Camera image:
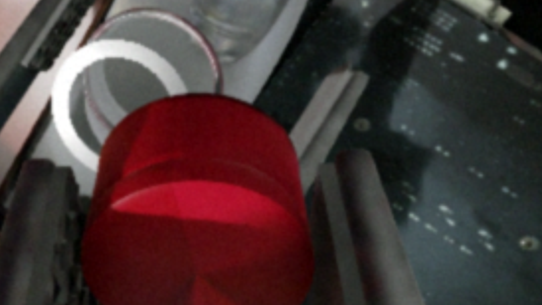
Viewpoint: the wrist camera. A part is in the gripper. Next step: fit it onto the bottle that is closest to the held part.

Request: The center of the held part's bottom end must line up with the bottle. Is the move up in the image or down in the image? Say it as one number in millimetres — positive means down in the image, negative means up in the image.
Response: -5.9

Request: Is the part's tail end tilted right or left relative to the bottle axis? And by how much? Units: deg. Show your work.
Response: Leading end at (198, 177)
10 mm back along its center line: (198, 226)
If it were straight, that would be at (182, 210)
The difference has a component of 14.8 px right
At about 7.25 px/mm, that's 14.8 / 7.25 = 2.0 mm
Its tail end leans asin(2.0 / 10) = 12° that way, so its leading end points left
Answer: right, 12°

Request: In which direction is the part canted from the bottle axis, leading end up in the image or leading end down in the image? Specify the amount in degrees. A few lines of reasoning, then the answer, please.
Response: Leading end at (198, 177)
10 mm back along its center line: (198, 226)
If it were straight, that would be at (182, 210)
The difference has a component of 15.7 px down in the image
At about 6.56 px/mm, that's 15.7 / 6.56 = 2.4 mm
Its tail end leans asin(2.4 / 10) = 14° that way, so its leading end points up in the image
Answer: up, 14°

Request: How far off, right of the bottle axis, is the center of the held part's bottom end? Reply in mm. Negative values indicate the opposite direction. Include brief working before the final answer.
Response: Leading end at (198, 177), bottle at (120, 112)
Gap along the axis ≈ 7.9 mm
Pushed straight on, it lands at (209, 155)
Its miss has a component of 89.9 px right
Scale that way ≈ 5.86 px/mm
Offset = 89.9 / 5.86 = 15.3 mm
Answer: 15.3

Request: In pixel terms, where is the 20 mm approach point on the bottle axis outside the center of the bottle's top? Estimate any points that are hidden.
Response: (70, 163)

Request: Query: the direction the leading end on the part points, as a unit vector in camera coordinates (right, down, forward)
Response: [0.06, -0.49, 0.87]

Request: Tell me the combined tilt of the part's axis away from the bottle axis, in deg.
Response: 18°
